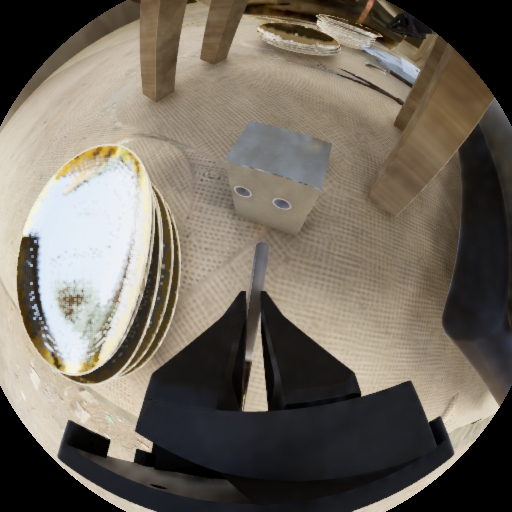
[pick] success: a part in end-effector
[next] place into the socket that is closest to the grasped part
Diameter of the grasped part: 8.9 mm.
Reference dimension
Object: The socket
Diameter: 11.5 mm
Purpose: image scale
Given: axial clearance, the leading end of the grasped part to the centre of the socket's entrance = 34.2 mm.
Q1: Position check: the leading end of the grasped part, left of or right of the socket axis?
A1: Left
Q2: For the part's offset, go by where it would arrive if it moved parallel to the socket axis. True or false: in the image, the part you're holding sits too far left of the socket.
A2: True
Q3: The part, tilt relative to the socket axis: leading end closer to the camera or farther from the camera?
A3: Closer
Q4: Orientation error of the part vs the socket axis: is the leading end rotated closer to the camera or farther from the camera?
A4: Closer
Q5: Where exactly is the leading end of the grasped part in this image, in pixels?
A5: (263, 243)
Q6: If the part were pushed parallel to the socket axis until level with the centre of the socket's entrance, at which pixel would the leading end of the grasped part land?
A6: (280, 197)
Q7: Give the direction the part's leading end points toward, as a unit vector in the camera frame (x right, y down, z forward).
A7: [0.15, -0.98, 0.11]
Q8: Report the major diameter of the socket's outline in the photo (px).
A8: 16 px
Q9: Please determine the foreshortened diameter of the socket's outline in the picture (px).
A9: 8 px
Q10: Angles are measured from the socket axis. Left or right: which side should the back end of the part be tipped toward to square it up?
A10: Left
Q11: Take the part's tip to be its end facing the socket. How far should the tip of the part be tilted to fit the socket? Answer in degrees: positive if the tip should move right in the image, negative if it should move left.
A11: +12°
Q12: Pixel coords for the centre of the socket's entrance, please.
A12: (281, 204)
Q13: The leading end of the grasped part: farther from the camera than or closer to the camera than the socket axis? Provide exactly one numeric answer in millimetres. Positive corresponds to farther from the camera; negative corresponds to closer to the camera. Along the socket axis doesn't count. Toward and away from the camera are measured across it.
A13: -7.4
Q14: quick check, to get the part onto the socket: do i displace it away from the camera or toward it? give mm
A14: away from the camera, 7.4 mm
